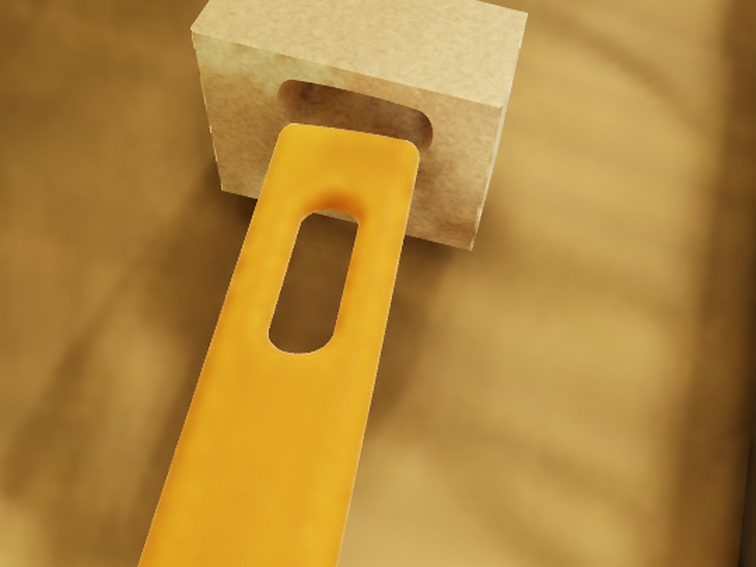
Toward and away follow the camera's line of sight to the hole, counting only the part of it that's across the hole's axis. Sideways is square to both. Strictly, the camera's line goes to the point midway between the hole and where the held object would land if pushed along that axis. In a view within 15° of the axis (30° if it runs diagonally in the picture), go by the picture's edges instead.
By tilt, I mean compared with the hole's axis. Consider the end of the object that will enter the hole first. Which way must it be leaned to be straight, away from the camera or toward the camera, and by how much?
Toward the camera, 6°
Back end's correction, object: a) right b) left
b
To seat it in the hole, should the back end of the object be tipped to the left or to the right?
left
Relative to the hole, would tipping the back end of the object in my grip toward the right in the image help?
No
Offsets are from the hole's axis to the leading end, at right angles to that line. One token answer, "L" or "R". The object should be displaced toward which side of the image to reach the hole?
L
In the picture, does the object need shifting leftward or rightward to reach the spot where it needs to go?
It needs shifting leftward.
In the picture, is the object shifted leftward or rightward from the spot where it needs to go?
It's shifted rightward.
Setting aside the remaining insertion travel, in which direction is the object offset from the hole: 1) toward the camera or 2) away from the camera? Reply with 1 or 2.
1
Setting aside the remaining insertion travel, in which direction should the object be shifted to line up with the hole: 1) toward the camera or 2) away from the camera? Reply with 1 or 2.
2
